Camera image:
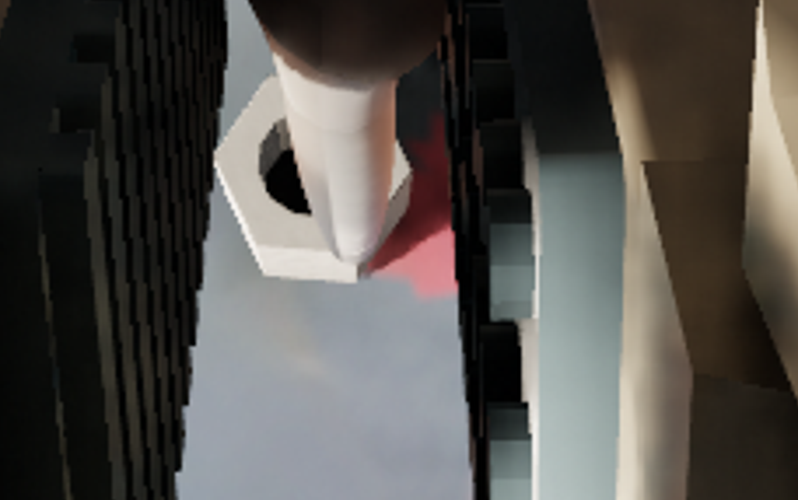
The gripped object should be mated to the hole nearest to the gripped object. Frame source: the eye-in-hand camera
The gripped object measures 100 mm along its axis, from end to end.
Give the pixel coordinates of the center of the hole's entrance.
x=312, y=162

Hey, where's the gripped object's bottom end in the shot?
x=351, y=241

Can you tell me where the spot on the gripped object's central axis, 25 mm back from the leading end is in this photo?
x=347, y=192

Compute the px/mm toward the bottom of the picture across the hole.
11.6

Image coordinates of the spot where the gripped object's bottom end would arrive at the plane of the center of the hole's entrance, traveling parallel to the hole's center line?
x=352, y=270

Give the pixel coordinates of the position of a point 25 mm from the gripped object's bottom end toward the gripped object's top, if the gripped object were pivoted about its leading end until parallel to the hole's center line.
x=350, y=191

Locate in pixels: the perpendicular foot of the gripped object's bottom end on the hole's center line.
x=307, y=123

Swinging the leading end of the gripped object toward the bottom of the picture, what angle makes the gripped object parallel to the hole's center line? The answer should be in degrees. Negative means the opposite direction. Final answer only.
0

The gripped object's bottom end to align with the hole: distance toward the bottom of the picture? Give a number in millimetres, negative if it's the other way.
-9.3

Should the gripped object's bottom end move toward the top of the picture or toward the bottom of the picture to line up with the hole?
Up

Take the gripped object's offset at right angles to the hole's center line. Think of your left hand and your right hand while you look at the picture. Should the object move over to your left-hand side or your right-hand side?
It should move over to the left-hand side.

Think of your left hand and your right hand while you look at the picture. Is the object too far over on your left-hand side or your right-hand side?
It's too far over on the right-hand side.
